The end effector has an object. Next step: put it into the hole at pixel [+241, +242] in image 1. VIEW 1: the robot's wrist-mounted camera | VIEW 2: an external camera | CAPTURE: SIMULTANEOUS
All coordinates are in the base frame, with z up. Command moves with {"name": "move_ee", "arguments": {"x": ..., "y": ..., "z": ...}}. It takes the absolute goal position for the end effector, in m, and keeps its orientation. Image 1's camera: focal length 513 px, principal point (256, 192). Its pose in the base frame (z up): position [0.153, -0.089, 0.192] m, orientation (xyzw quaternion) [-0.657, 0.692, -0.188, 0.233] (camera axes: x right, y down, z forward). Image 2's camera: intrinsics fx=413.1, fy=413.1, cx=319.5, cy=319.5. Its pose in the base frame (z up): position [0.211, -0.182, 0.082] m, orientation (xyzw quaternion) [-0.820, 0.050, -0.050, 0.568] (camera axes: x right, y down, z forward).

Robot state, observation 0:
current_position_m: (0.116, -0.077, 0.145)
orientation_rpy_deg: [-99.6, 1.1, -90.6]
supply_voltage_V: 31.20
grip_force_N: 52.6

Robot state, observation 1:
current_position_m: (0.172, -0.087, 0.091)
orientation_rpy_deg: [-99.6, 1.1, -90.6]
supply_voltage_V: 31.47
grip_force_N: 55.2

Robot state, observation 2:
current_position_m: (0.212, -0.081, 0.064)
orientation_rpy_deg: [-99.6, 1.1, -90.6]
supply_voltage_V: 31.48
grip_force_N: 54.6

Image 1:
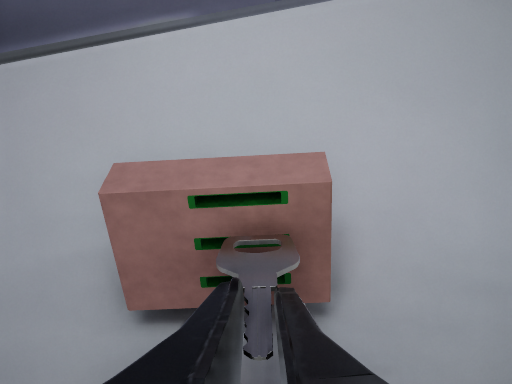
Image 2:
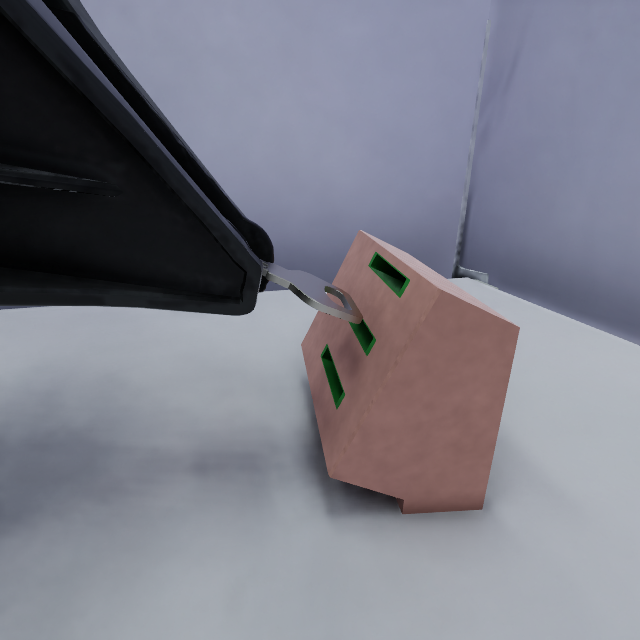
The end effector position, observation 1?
(0.172, -0.087, 0.091)
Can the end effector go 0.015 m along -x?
{"name": "move_ee", "arguments": {"x": 0.197, "y": -0.081, "z": 0.064}}
